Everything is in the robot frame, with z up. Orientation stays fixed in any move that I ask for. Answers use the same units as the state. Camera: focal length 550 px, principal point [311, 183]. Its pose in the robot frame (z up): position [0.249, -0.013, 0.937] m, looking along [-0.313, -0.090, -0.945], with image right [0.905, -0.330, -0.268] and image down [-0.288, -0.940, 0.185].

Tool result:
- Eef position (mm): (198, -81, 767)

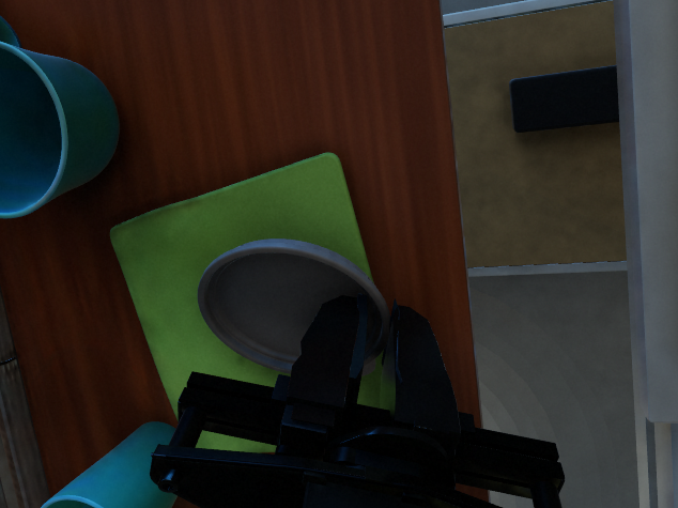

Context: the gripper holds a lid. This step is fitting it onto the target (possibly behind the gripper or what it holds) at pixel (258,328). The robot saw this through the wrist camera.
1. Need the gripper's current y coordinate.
-81 mm
